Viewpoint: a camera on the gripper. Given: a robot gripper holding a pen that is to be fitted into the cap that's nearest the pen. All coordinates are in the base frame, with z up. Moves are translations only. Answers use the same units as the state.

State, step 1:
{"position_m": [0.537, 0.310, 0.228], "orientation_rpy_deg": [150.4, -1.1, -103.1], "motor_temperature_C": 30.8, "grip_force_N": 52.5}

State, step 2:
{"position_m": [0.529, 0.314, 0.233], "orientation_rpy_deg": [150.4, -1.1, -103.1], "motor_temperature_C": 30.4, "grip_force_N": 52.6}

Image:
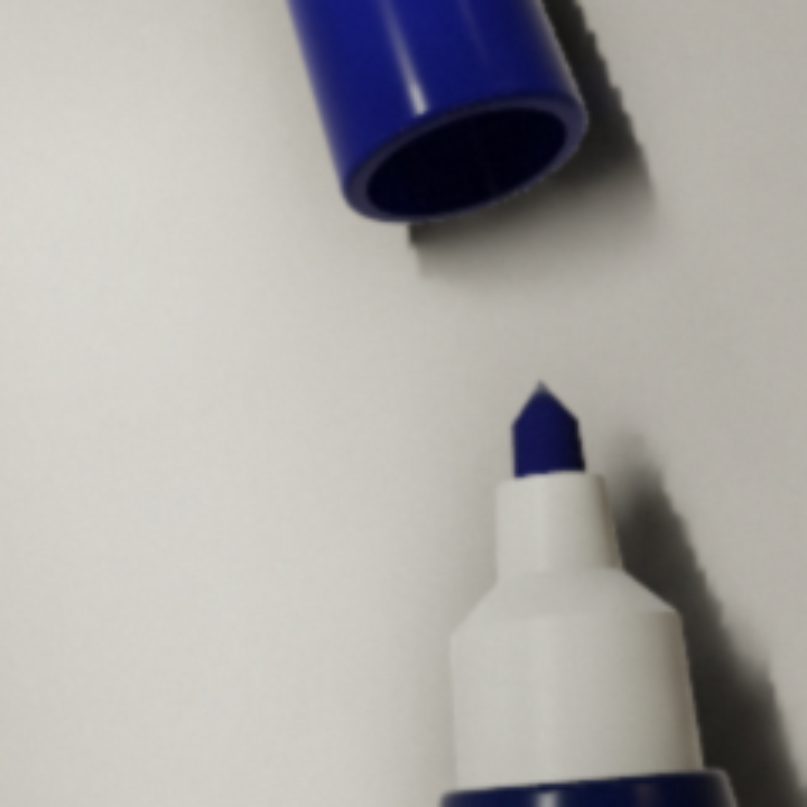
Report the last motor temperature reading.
30.4 C

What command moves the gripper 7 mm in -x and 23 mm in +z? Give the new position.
[0.522, 0.314, 0.256]
